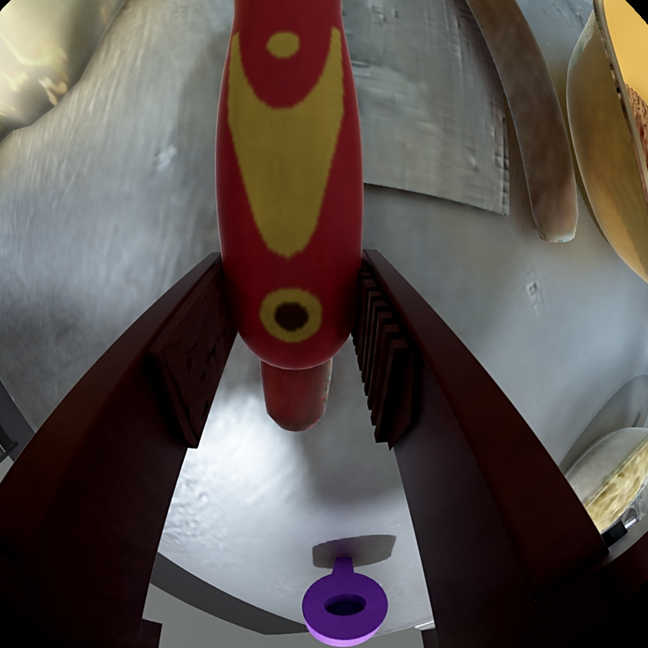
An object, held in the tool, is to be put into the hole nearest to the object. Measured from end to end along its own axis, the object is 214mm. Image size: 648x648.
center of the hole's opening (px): (345, 604)
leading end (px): (296, 364)
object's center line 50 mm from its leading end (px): (287, 165)
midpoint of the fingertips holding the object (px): (293, 290)

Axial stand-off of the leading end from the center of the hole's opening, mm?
Hard to tell at this size: about 196 to 223 mm. A closer look would settle it.
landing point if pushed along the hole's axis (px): (317, 615)
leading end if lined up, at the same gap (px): (368, 348)
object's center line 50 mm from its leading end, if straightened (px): (289, 169)

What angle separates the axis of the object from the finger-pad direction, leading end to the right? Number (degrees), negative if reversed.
1

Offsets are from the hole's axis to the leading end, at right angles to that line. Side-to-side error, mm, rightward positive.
-20.2 mm

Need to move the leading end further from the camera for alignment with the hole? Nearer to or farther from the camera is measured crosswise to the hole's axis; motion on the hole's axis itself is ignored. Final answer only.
yes

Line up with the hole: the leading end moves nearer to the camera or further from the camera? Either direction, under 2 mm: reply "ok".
further

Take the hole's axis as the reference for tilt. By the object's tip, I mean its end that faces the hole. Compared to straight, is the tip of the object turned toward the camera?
No

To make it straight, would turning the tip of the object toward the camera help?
Yes
